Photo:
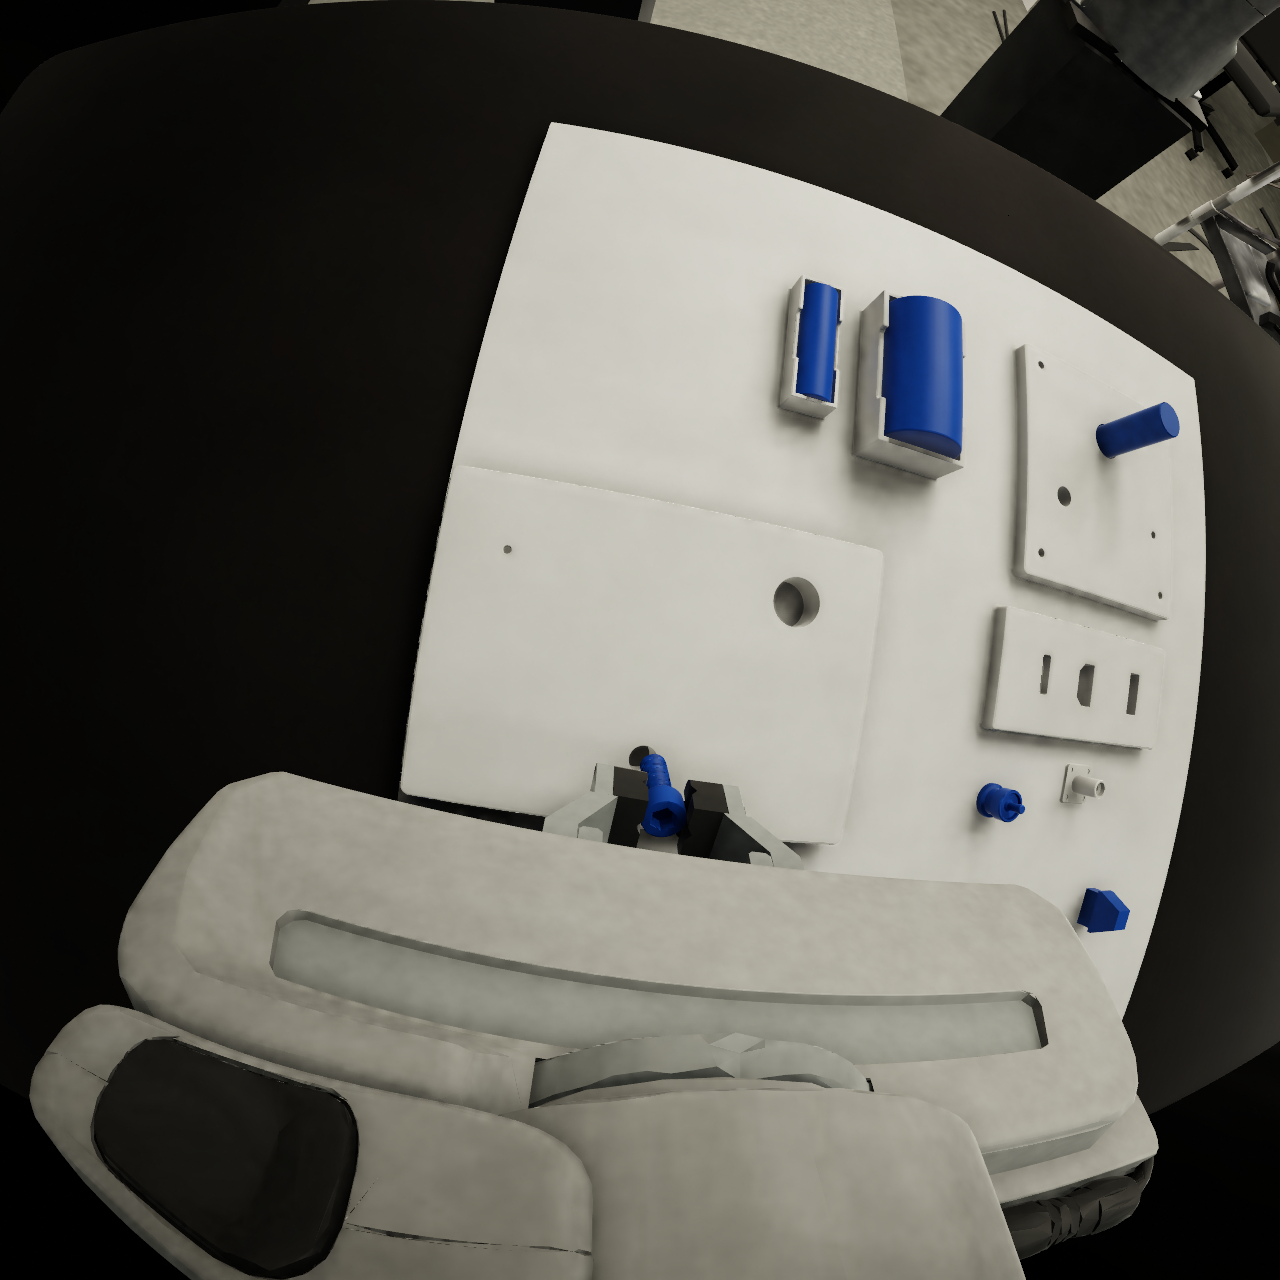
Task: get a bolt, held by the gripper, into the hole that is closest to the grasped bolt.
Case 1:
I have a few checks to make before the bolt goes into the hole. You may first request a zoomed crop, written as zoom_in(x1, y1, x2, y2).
zoom_in(580, 700, 700, 820)
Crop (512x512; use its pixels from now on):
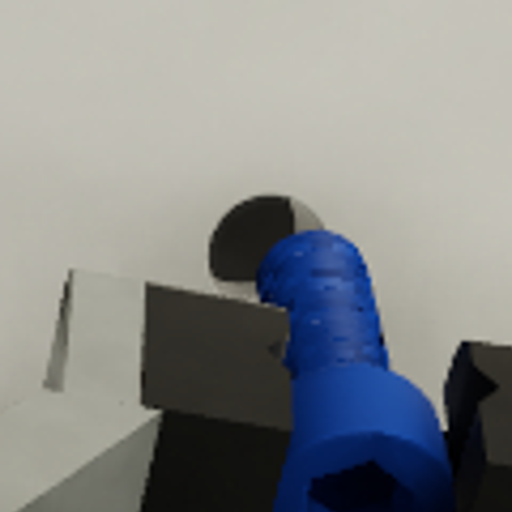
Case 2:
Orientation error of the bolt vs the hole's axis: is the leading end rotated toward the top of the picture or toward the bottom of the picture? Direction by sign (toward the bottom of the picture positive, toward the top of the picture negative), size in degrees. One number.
-23
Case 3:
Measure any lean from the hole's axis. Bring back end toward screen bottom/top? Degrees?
Toward screen top, 23°
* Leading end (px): [312, 278]
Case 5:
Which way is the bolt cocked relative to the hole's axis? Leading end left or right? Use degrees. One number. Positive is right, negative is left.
3
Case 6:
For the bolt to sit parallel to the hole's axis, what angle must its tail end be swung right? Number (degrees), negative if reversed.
3
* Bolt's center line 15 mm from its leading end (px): [335, 396]
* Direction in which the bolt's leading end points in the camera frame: [-0.09, -0.37, 0.92]
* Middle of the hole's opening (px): [268, 256]
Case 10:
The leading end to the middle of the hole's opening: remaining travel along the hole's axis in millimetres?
Can't tell exactly when looking along the axis: about 0 to 15 mm. A side view would settle it.
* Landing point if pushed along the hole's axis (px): [296, 263]
